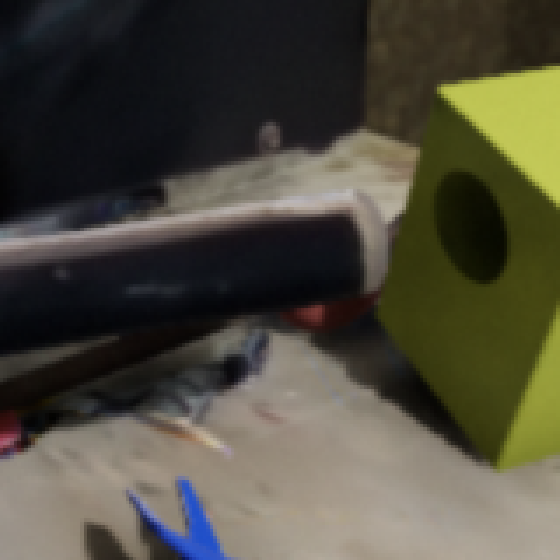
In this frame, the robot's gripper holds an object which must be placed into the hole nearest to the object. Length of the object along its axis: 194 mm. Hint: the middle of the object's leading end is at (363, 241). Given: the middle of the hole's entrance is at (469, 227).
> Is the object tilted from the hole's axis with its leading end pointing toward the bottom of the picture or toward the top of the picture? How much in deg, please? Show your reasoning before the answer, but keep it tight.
Leading end at (363, 241)
50 mm back along its center line: (85, 284)
If it were straight, that would be at (86, 300)
The difference has a component of 15.9 px toward the top of the picture
At about 6.47 px/mm, that's 15.9 / 6.47 = 2.5 mm
Its rear end leans asin(2.5 / 50) = 3° that way, so its leading end points toward the bottom of the picture
So: 3° down

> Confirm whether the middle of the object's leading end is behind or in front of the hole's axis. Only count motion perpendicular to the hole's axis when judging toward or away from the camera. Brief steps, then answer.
Leading end at (363, 241), hole at (469, 227)
Gap along the axis ≈ 18.9 mm
Pushed straight in, it lands at (456, 221)
Its miss has a component of 11.3 px away from the viewer
Scale that way ≈ 3.38 px/mm
Offset = 11.3 / 3.38 = 3.3 mm
So: behind
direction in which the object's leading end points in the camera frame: [0.93, -0.11, 0.34]
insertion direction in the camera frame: [0.93, -0.16, 0.33]
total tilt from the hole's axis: 3°
